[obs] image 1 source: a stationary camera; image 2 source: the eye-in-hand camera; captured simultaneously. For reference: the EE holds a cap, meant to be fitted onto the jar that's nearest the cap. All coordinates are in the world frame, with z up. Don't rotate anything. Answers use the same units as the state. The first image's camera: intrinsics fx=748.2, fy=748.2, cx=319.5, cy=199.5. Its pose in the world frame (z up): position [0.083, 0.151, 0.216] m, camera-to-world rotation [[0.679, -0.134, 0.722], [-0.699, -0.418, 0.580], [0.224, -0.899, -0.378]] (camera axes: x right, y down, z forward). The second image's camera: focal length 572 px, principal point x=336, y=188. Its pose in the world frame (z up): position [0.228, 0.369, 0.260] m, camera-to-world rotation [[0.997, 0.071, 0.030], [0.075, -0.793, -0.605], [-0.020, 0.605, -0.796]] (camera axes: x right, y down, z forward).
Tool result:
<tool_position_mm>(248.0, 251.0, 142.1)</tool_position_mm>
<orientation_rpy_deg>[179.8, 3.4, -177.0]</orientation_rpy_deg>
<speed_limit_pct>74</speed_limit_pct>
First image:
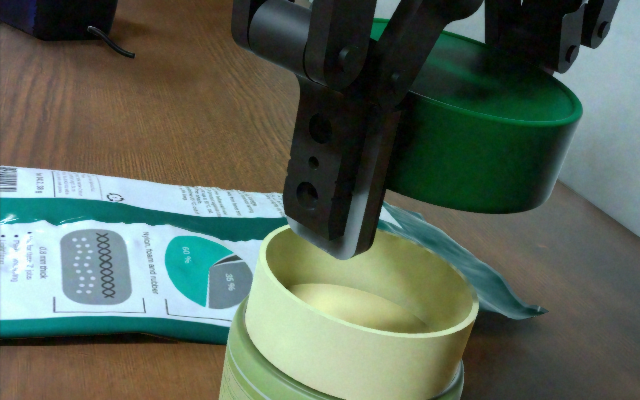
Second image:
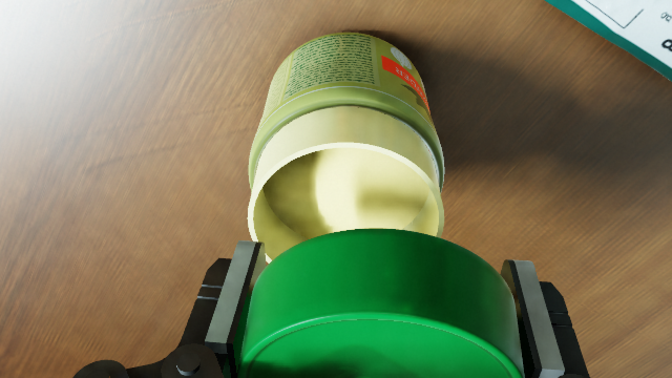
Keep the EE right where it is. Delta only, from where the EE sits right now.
(0.0, 0.0, 0.0)
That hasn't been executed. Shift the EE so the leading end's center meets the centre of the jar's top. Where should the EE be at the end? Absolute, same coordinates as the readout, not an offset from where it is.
(238.6, 250.8, 105.4)
